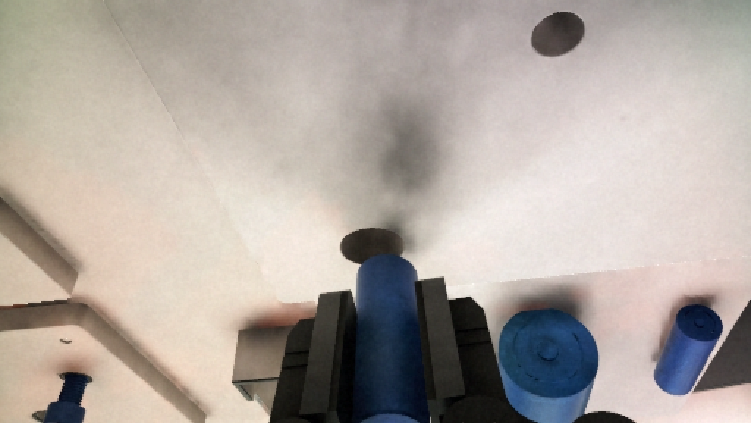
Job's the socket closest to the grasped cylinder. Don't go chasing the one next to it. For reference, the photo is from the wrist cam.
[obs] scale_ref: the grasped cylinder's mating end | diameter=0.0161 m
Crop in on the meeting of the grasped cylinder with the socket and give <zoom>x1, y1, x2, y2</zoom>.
<zoom>230, 123, 530, 423</zoom>
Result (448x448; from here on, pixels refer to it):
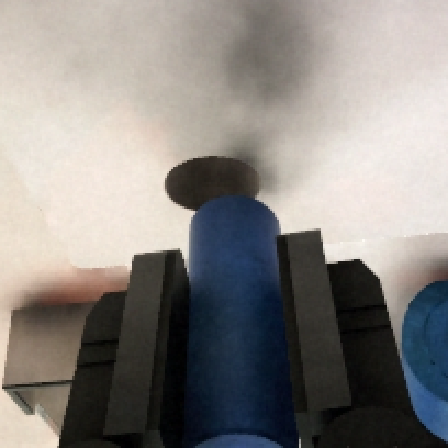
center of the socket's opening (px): (212, 185)
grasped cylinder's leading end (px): (235, 229)
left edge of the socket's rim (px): (164, 187)
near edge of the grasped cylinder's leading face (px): (234, 192)
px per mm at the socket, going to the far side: 3.3
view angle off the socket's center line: 55 degrees
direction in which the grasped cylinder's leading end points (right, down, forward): [0.01, -0.54, 0.84]
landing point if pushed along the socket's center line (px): (234, 201)
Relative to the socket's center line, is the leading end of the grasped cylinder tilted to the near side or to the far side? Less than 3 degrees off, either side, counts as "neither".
far side
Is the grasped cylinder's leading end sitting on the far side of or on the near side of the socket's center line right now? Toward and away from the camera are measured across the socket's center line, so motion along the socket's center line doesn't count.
far side
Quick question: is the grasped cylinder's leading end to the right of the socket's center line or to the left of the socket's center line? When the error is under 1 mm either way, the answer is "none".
right
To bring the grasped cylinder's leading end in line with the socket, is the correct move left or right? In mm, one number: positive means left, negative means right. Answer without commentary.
3.7
